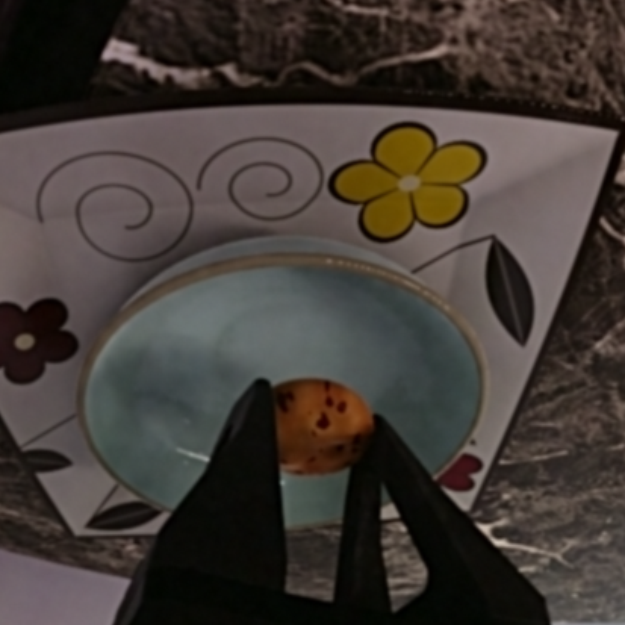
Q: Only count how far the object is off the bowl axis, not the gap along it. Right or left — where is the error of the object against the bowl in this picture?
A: Right

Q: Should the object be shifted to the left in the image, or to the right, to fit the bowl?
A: It should be shifted to the left.

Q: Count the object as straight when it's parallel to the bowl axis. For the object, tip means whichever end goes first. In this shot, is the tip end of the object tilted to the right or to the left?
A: It's tilted to the right.

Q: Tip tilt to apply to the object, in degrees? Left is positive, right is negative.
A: +5.6°

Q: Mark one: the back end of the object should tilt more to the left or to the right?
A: right

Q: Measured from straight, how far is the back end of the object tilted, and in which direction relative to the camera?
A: 5.0°, toward the camera

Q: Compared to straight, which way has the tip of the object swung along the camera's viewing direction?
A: Away from the camera

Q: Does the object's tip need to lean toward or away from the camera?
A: It needs to lean toward the camera.

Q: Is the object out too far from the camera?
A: No
